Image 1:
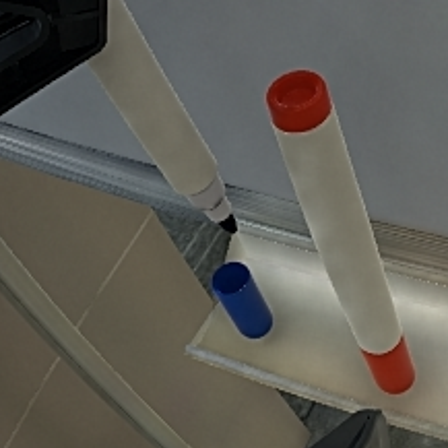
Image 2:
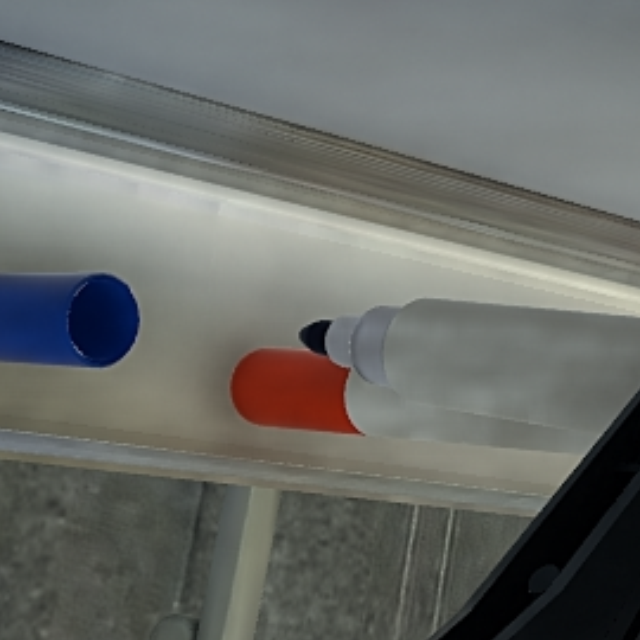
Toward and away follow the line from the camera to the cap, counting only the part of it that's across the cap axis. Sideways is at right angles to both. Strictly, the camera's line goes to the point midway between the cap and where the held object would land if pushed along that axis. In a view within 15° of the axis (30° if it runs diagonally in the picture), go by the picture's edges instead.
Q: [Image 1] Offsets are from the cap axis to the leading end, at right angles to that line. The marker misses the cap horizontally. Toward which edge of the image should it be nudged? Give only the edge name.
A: left
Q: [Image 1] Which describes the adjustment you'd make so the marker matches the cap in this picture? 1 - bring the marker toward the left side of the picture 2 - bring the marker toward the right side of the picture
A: 1
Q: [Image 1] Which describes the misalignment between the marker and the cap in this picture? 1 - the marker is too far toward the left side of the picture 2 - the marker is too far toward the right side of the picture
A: 2
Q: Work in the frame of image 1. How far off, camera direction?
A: 7 mm too close to the camera.
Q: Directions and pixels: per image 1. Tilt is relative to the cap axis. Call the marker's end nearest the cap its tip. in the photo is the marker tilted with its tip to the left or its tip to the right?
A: right
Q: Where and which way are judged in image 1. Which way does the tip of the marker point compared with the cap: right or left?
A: Right
